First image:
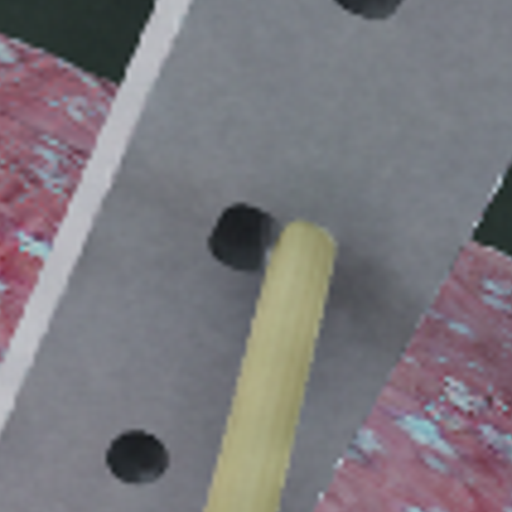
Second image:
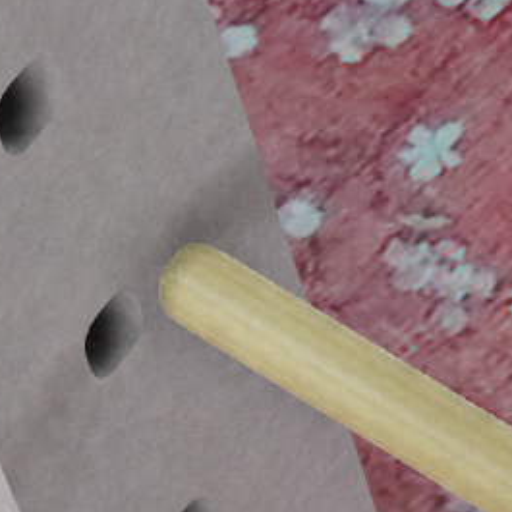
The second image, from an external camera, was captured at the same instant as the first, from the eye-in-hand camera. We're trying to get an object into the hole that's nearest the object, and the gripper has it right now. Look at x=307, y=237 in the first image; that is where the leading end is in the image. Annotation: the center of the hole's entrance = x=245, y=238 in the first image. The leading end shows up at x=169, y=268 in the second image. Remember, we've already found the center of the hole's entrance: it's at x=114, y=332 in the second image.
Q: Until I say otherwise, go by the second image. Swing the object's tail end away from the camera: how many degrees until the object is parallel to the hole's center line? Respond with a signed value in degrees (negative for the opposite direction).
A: -14

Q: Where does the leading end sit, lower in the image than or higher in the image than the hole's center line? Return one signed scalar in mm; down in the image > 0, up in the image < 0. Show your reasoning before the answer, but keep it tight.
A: Leading end at x=169, y=268, hole at x=114, y=332
Gap along the axis ≈ 3.2 mm
Pushed straight in, it lands at x=140, y=256
Its miss has a component of 81.0 px up in the image
Scale that way ≈ 11.15 px/mm
Offset = 81.0 / 11.15 = 7.3 mm
Answer: -7.3

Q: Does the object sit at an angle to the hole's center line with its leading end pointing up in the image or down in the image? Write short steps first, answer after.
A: Leading end at x=169, y=268
30 mm back along its center line: x=450, y=441
If it were straight, that would be at x=445, y=390
The difference has a component of 43.7 px down in the image
At about 11.58 px/mm, that's 43.7 / 11.58 = 3.8 mm
Its tail end leans asin(3.8 / 30) = 7° that way, so its leading end points up in the image
Answer: Up
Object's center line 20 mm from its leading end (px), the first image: x=279, y=352
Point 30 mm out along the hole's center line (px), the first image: x=230, y=355
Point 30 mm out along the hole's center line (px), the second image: x=386, y=456
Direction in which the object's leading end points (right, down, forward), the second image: [-0.81, -0.48, 0.33]
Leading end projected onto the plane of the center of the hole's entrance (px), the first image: x=307, y=225

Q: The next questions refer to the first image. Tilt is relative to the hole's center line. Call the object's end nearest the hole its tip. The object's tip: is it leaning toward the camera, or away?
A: toward

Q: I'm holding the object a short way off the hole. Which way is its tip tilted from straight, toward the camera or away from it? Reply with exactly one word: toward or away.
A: toward
